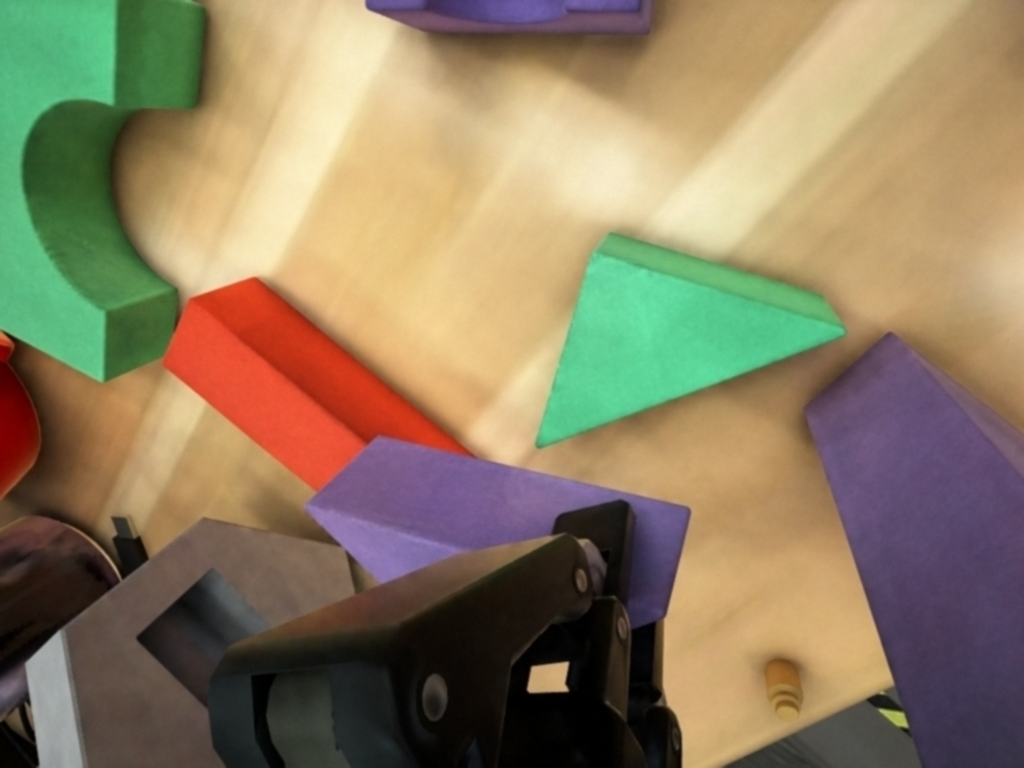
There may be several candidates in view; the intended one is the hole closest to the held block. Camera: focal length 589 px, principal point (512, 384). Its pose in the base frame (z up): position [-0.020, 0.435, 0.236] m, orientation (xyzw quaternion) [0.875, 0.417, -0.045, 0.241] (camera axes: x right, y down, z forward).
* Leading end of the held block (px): (424, 551)
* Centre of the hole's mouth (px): (244, 667)
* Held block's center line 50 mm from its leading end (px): (520, 489)
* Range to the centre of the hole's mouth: 28.2 cm
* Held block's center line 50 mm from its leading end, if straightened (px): (537, 480)
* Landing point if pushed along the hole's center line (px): (253, 660)
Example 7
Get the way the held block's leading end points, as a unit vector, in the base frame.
[0.06, -0.98, -0.17]
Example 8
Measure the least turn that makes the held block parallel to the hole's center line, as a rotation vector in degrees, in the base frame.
[-10, 0, -3]
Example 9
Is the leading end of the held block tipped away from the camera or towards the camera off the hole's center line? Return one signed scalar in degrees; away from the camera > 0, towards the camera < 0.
10
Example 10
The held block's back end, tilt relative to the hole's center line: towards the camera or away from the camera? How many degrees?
Towards, 10°
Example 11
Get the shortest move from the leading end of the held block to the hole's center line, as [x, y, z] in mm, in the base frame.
[-1.1, 0.0, 4.5]
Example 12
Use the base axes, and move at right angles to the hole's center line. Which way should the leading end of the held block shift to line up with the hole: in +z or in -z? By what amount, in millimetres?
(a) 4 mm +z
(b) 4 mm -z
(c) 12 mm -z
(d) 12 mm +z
a
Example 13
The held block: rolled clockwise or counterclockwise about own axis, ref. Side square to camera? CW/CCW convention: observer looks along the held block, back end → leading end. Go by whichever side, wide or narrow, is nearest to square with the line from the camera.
Counterclockwise
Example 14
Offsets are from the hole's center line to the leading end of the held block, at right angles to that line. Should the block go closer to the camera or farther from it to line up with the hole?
Closer
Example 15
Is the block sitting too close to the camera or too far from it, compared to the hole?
Too far
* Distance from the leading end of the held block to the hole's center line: 5 mm
